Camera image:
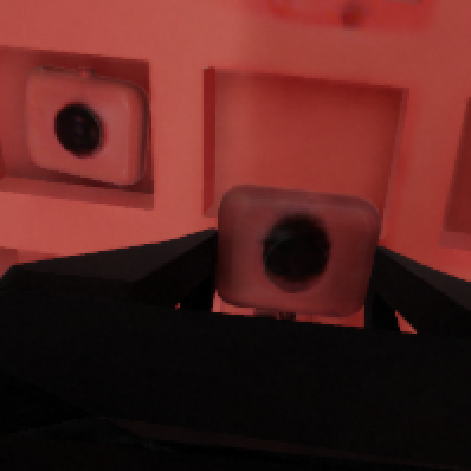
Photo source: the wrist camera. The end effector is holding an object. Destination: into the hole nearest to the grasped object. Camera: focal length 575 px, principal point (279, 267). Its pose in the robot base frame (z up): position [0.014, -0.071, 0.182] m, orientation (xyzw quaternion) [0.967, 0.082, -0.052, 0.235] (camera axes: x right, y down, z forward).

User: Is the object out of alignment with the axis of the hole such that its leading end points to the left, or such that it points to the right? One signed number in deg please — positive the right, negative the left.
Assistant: -6

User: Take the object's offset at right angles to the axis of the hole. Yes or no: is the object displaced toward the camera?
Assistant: No

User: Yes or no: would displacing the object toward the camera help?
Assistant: Yes

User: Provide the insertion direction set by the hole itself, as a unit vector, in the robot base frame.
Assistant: [0.00, 0.00, -1.00]

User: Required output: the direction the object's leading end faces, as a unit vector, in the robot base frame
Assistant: [-0.10, 0.05, -0.99]

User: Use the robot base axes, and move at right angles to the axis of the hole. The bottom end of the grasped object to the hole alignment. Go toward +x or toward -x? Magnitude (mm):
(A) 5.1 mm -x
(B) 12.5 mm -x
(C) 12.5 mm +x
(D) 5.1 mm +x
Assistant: A

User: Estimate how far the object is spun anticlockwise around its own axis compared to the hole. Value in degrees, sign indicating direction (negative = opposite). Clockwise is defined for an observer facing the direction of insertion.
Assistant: -1

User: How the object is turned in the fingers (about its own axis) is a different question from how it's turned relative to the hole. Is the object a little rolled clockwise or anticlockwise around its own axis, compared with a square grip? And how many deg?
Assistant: 0 deg

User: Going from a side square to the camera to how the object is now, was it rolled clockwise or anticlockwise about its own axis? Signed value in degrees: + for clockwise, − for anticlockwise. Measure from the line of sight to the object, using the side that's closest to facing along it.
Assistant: +4
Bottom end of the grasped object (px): (295, 246)
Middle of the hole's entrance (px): (298, 156)
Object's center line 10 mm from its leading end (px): (294, 265)
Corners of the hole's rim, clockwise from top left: (203, 65), (413, 87), (385, 240), (200, 216)
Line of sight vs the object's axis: 29 deg
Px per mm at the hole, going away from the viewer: 3.1
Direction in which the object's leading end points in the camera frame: [0.05, -0.51, 0.86]
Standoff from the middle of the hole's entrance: 35.1 mm
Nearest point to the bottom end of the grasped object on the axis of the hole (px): (283, 194)
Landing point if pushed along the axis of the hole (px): (307, 201)
